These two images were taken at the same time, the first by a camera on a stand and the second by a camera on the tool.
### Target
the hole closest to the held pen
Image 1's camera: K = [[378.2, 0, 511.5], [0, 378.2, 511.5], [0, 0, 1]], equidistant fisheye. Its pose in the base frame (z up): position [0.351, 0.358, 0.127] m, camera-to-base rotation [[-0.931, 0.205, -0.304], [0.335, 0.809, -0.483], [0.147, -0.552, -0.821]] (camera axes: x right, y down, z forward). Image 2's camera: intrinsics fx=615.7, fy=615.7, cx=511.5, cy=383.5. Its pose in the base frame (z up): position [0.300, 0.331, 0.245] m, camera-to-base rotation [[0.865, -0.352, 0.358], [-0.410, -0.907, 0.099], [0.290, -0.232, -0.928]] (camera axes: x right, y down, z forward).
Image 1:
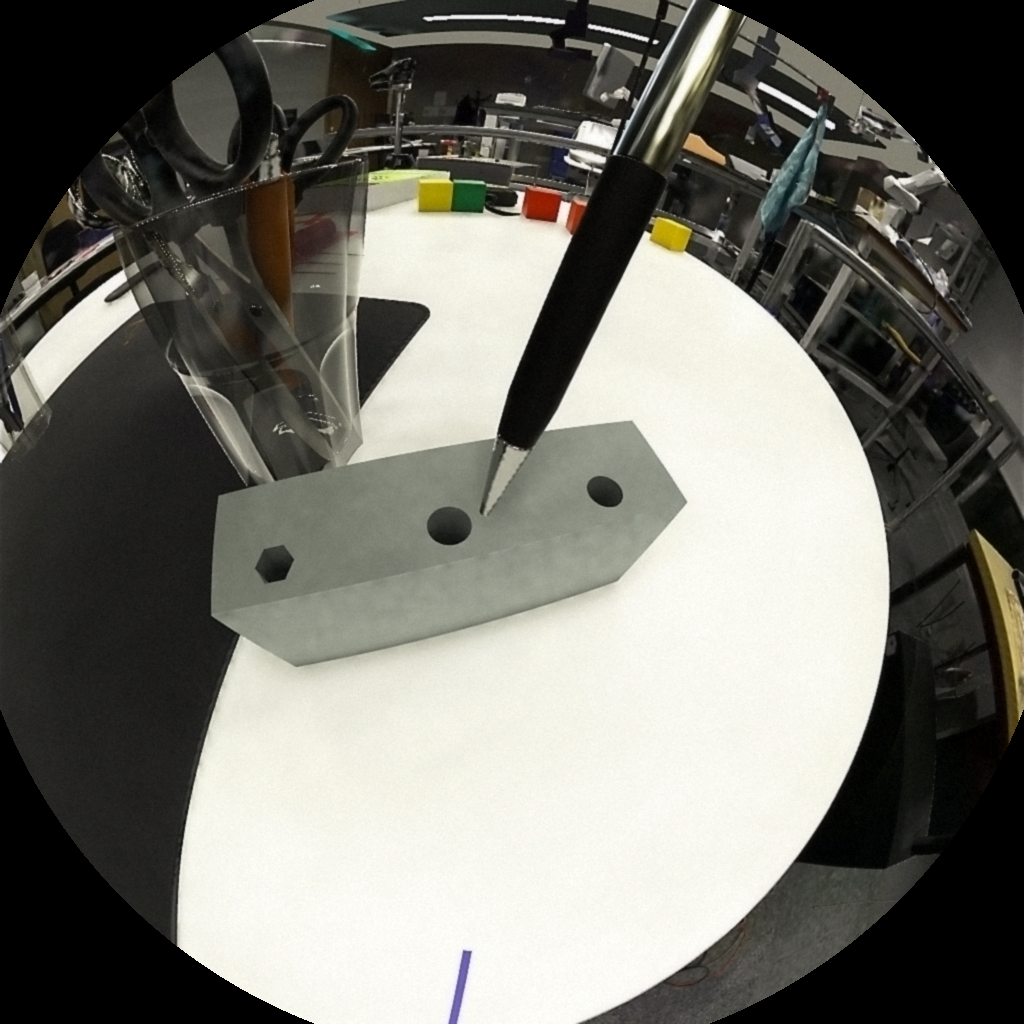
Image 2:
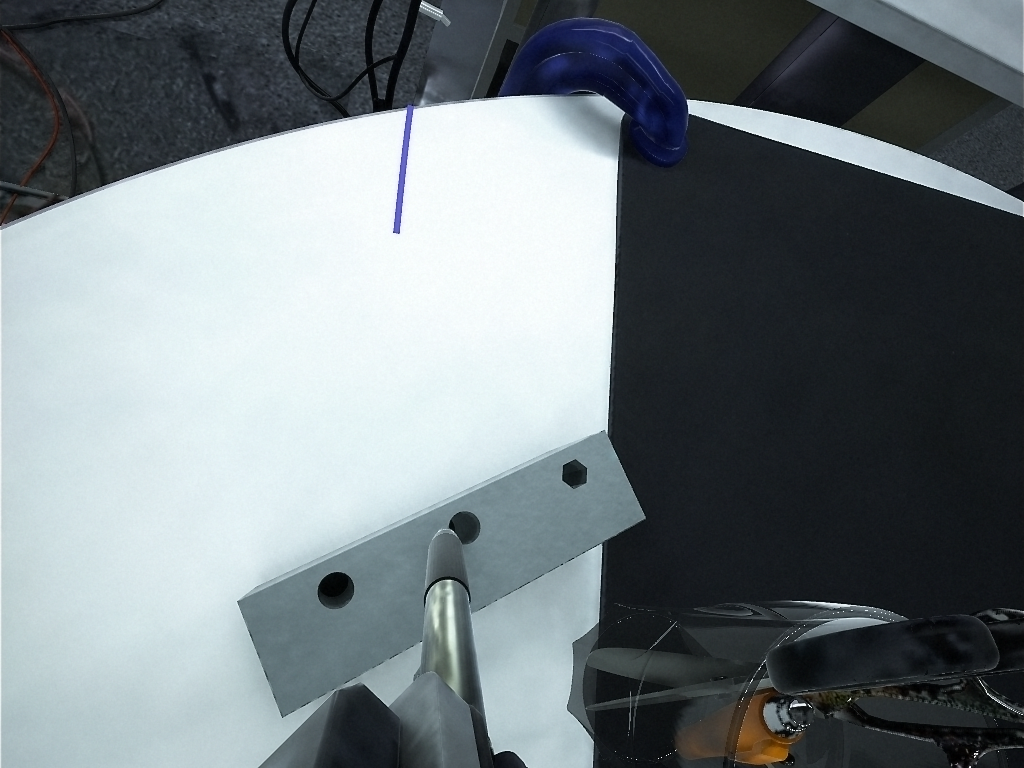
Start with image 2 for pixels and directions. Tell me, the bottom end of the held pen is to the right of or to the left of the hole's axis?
Left

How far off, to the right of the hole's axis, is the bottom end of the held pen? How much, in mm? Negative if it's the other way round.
-7

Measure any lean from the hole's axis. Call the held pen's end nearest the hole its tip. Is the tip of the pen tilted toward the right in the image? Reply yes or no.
yes

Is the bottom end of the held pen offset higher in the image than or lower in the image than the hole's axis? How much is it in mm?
0 mm

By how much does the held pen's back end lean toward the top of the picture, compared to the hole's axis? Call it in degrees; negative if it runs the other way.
-12

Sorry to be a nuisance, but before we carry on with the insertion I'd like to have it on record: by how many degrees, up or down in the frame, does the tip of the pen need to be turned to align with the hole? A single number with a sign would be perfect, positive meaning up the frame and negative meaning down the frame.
-12°
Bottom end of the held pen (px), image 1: (484, 512)
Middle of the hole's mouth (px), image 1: (449, 525)
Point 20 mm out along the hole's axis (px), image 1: (450, 466)
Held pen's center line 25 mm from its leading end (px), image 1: (527, 413)
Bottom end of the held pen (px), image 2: (445, 528)
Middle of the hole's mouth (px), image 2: (464, 527)
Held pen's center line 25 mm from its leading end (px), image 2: (445, 547)
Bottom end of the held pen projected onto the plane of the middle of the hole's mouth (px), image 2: (441, 529)
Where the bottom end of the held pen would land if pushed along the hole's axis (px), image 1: (481, 529)

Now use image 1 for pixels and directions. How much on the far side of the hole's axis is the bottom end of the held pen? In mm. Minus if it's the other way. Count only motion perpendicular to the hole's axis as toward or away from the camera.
0

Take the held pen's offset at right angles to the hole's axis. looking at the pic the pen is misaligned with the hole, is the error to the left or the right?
to the right
